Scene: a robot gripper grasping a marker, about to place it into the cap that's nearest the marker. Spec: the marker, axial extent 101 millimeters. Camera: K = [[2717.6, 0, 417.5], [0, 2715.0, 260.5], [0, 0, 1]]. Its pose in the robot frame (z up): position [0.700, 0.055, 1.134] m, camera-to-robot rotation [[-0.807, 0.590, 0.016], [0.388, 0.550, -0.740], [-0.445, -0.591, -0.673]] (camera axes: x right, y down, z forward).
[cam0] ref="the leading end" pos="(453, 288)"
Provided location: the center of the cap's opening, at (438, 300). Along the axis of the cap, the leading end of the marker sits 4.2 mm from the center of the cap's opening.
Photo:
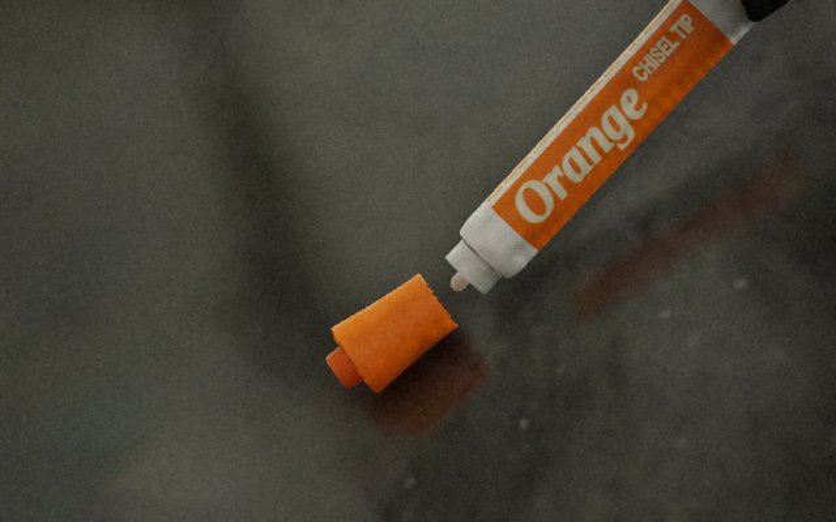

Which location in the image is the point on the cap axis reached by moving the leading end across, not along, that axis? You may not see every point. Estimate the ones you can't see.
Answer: (453, 289)
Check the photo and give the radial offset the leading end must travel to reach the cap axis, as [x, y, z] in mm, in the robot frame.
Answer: [0.0, 0.3, 0.2]
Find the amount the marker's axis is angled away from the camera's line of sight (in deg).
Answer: 85 degrees
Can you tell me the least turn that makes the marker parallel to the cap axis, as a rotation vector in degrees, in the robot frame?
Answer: [0, -11, -4]
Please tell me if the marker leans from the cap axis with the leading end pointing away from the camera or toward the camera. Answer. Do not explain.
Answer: away
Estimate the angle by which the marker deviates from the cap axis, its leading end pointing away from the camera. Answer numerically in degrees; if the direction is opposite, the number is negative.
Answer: 5
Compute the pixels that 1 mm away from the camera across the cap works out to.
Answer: 0.1
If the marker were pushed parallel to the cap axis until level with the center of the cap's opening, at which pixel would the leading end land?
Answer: (438, 299)
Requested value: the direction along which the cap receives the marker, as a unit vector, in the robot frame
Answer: [1.00, 0.00, 0.00]
